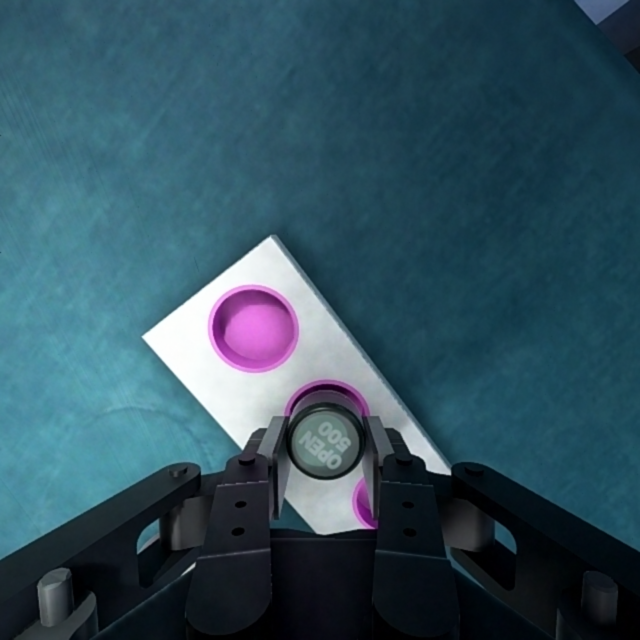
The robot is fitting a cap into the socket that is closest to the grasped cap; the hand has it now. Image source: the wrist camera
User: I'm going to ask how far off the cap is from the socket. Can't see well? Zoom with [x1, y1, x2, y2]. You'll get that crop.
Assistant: [240, 390, 370, 520]
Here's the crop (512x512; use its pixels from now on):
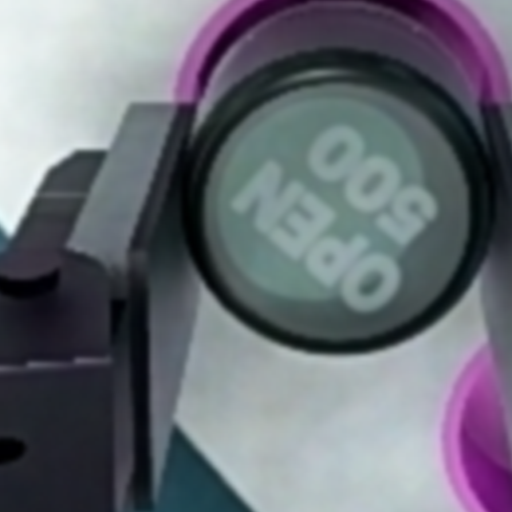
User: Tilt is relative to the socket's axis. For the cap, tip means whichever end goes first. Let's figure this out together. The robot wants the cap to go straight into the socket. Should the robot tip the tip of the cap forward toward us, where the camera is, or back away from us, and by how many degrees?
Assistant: Forward toward us, 8 degrees.
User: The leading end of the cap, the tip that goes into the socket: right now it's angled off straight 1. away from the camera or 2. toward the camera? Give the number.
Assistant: 1
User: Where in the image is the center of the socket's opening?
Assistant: [342, 118]
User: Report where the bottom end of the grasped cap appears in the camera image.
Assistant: [339, 137]
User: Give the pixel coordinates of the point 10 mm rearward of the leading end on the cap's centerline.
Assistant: [339, 174]
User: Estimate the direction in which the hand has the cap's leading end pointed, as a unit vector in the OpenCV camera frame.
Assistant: [0.02, -0.09, 1.00]
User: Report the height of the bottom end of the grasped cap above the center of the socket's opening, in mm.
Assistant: 3.7
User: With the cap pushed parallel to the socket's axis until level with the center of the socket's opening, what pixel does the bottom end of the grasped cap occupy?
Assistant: [339, 120]
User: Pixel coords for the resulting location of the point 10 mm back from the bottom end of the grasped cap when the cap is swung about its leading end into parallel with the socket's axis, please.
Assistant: [341, 187]
